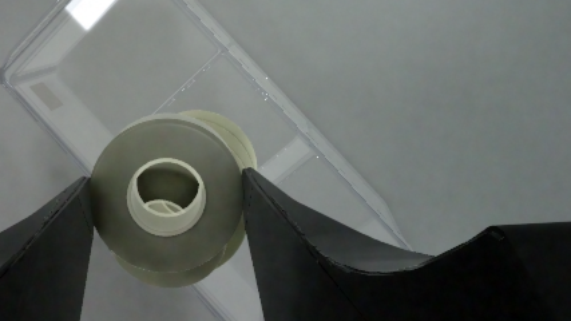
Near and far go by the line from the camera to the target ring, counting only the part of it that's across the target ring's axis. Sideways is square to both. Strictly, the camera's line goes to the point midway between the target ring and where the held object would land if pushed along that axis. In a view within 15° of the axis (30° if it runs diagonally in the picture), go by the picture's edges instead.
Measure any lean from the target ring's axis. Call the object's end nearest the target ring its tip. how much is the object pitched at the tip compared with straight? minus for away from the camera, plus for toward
-12.6°
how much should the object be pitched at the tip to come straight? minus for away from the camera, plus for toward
+12.6°
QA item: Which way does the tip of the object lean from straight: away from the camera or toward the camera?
The tip leans 12.6° away from the camera.
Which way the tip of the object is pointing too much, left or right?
It points too much to the left.
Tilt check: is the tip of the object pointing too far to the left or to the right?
left
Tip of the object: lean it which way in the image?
Right
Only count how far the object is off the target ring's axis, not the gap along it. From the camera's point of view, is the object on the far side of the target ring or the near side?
The near side
